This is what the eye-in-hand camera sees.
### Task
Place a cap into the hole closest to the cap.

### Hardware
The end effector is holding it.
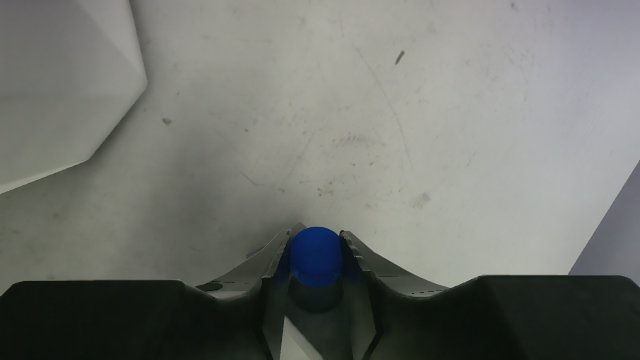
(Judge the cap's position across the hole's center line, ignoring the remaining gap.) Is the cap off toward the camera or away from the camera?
away from the camera

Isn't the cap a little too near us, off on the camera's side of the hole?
No
